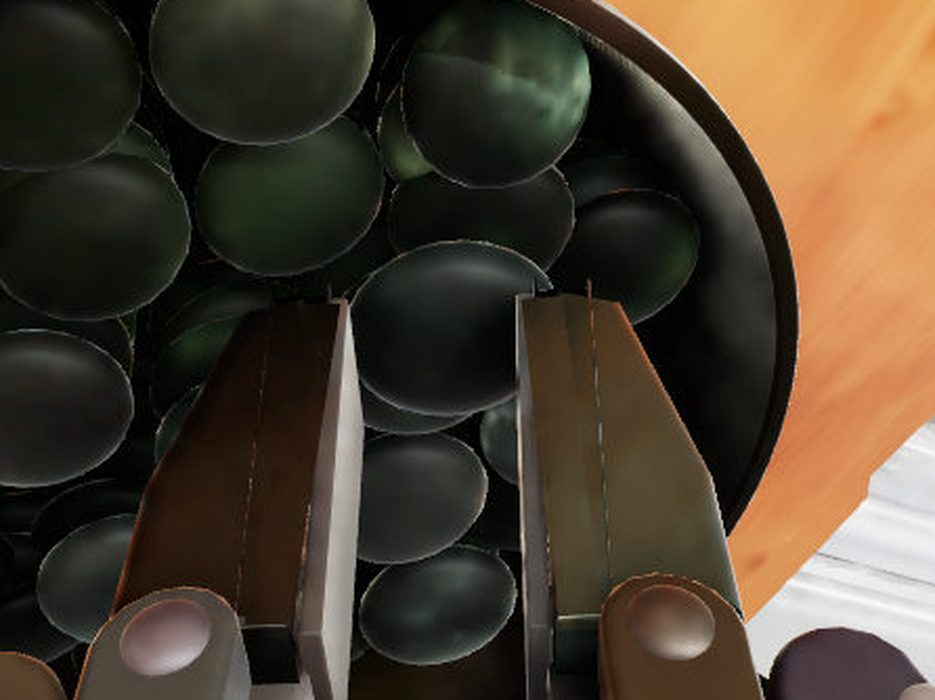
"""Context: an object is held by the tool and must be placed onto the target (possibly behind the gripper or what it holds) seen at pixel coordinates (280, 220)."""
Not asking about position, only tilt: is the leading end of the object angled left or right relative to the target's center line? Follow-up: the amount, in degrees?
Right, 6°

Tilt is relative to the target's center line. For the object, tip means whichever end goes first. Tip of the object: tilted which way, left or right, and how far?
6° to the right

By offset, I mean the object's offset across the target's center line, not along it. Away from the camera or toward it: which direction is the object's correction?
Toward the camera.

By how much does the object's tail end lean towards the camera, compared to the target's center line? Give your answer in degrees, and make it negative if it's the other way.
0

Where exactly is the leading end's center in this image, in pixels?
(451, 318)

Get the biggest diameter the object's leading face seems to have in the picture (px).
215 px

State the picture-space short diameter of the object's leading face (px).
160 px

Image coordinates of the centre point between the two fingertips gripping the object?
(437, 334)

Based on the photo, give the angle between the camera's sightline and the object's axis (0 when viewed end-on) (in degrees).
42°

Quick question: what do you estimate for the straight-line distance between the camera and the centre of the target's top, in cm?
15.9 cm

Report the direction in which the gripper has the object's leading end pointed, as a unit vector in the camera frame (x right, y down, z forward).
[-0.15, -0.62, 0.77]

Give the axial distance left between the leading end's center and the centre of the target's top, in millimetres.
20 mm

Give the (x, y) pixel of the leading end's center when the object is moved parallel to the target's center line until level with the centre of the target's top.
(411, 203)
